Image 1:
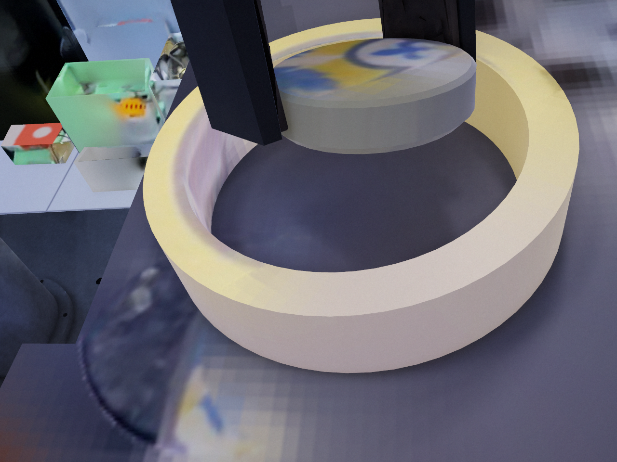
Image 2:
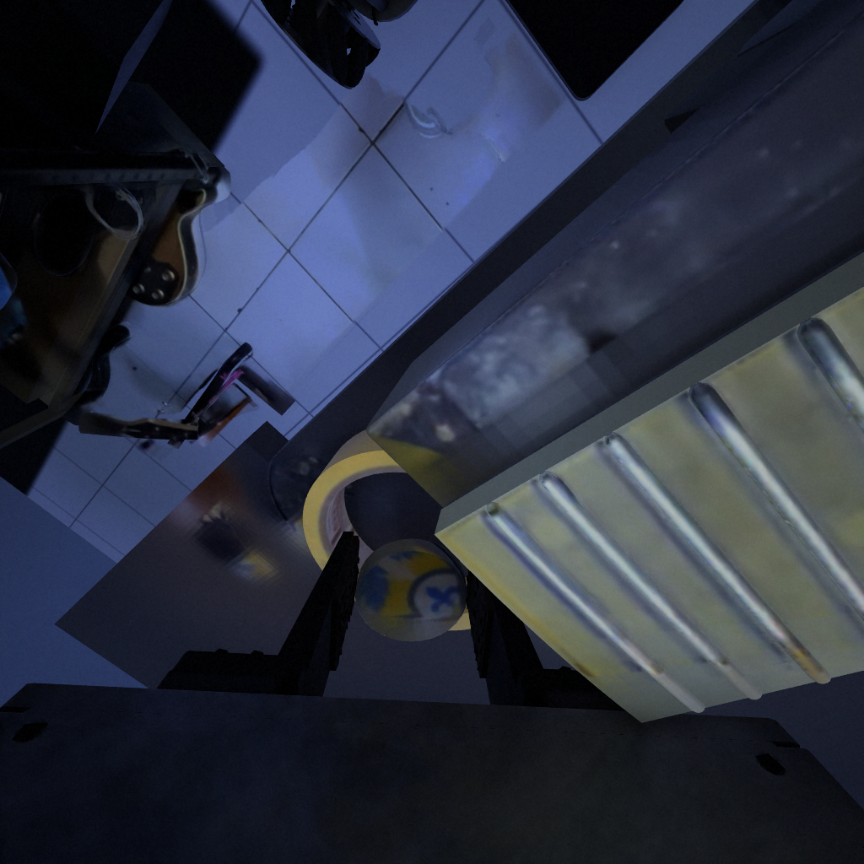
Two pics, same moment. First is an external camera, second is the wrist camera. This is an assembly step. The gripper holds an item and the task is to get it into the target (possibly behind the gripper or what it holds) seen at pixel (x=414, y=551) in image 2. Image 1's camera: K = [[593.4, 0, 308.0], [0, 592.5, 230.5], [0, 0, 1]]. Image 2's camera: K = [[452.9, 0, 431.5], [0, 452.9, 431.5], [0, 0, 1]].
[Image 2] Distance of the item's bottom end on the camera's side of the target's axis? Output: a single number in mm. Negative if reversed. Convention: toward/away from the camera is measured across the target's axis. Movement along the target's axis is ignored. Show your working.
Image 2: leading end at (412,581), target at (414,551)
Image 1: leading end at (370,115), target at (347,134)
Let g be the gap along the axis, d the offset away from image 2's camera, and s the offset to the right in image 2
s ≈ 3.2 mm
In image 2 it looks 11.6 mm out along the axis: 0.74 g + 0.67 d - 0.01 s = 11.6
In image 1 it looks 3.2 mm out along the axis: 0.77 g - 0.6 d + 0.23 s = 3.2
Solving: g = 9.0 mm, d = 7.4 mm
So: -7.4

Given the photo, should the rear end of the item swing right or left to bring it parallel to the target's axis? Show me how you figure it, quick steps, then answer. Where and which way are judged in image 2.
Leading end at (412,581)
10 mm back along its center line: (411,598)
If it were straight, that would be at (405,601)
The difference has a component of 4.7 px right
At about 2.55 px/mm, that's 4.7 / 2.55 = 1.8 mm
Its rear end leans asin(1.8 / 10) = 10° that way, so its leading end points left
So: Left

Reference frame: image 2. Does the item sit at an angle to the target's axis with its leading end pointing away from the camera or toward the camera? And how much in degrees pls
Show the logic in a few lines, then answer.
If it were straight, the item would be seen about 52° from end-on
It's seen about 39° from end-on
Its rear end leans 52 - 39 = 13° toward the camera, so its leading end points away from the camera
So: 13° away

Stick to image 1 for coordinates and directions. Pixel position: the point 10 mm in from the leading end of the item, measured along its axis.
(368,70)

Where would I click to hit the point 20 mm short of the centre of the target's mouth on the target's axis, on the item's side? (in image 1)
(335,62)

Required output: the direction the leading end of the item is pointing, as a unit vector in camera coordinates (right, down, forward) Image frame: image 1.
[0.10, 0.84, 0.53]

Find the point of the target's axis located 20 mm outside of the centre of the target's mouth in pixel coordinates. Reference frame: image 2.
(400,589)

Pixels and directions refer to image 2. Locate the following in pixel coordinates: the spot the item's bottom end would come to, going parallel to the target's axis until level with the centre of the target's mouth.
(417,565)

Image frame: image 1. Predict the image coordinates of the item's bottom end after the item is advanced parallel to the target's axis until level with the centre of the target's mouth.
(374,145)

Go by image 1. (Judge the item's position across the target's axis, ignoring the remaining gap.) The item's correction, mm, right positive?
-5.8 mm

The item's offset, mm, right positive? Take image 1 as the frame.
5.8 mm

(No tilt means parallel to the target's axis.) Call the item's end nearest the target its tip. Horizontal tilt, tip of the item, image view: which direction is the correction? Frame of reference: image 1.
Right

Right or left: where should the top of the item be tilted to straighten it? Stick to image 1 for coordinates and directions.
left
